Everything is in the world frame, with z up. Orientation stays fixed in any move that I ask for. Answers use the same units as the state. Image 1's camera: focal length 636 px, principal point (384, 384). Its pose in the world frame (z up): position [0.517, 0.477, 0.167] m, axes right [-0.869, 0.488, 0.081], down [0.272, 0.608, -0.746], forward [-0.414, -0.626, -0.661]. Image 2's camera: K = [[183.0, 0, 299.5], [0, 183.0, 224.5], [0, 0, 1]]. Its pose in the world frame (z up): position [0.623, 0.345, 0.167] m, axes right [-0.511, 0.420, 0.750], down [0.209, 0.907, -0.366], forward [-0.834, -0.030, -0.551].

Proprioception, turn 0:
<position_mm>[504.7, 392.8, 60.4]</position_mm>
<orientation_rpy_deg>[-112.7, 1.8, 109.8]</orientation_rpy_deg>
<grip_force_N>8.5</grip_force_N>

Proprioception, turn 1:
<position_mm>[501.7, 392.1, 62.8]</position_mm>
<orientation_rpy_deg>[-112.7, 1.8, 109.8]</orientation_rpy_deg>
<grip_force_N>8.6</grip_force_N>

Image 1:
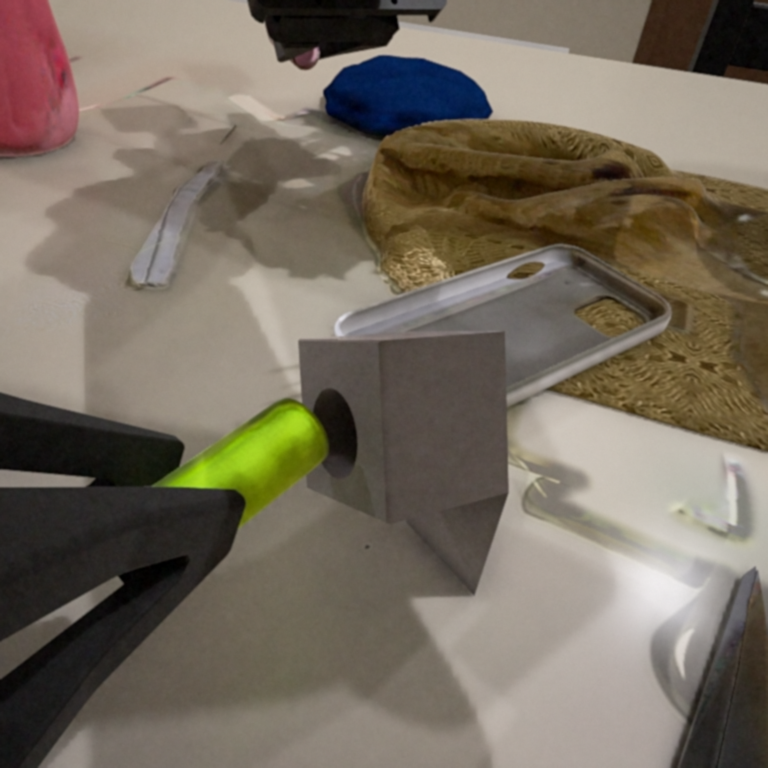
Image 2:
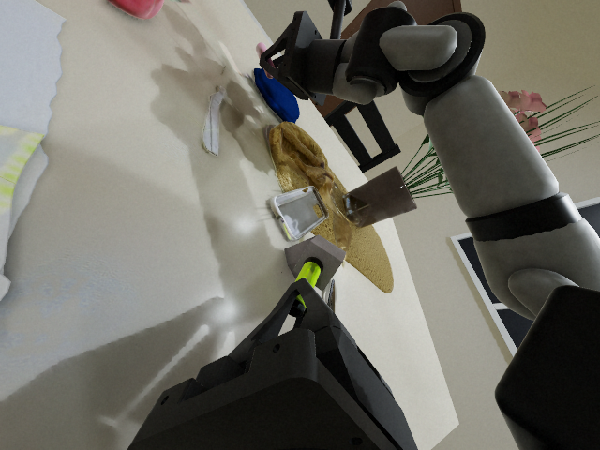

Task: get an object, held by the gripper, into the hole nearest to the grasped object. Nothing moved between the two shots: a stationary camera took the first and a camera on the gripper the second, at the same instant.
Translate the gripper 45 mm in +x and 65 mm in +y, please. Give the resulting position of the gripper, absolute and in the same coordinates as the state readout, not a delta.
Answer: [546.7, 457.1, 62.8]
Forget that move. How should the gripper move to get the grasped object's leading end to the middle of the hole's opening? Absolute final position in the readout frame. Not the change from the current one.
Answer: [495.0, 393.4, 59.0]
